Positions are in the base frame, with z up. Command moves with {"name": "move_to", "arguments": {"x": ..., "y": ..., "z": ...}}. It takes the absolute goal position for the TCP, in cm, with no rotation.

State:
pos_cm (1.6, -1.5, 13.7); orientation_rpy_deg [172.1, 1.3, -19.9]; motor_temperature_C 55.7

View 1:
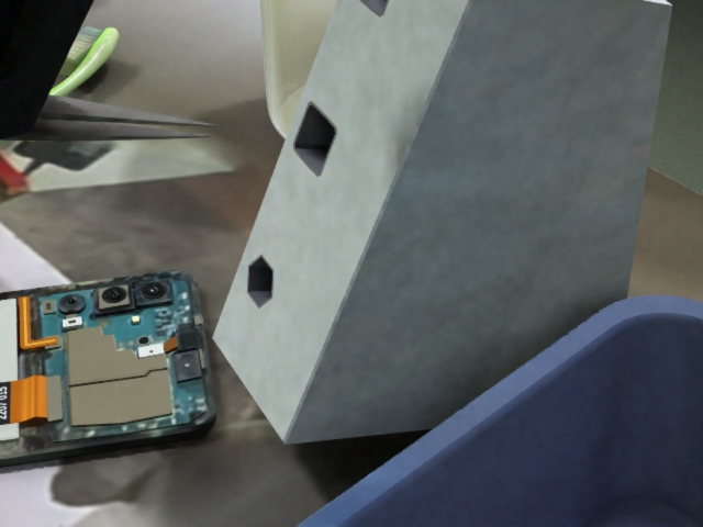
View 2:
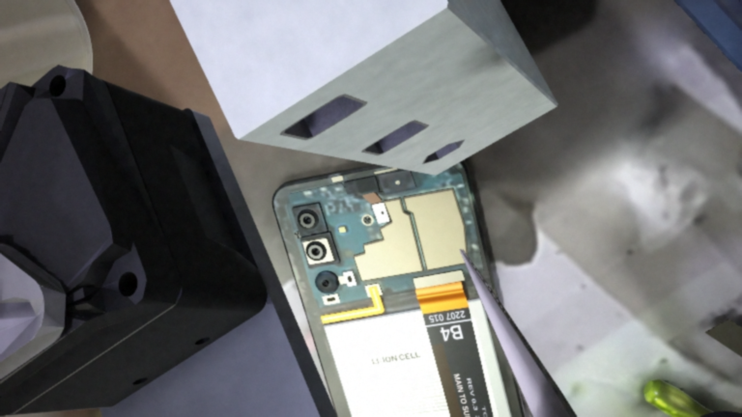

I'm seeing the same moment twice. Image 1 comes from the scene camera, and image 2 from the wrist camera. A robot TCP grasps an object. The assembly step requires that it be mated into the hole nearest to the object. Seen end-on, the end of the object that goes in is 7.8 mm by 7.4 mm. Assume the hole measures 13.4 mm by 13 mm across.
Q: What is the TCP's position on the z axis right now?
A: 13.7
